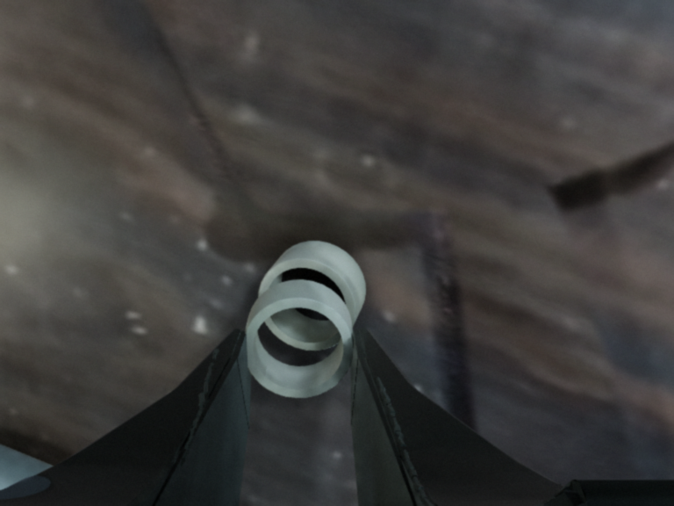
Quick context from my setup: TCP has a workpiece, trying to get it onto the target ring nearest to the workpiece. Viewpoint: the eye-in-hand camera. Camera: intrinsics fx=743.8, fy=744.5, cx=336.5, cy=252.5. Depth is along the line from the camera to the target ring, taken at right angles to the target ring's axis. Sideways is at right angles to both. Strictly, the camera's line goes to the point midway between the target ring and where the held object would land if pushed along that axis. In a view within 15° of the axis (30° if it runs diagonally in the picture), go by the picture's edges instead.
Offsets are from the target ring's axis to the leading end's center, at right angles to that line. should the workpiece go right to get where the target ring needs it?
no
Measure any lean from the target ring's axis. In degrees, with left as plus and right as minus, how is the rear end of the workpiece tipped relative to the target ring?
-11.0°
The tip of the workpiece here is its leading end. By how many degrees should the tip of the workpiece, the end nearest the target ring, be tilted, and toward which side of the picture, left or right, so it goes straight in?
11.0° to the right
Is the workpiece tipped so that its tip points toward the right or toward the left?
Its tip points toward the left.
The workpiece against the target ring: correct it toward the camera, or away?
toward the camera
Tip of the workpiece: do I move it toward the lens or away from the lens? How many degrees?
Toward the lens, 10.3°
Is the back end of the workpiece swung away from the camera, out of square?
No
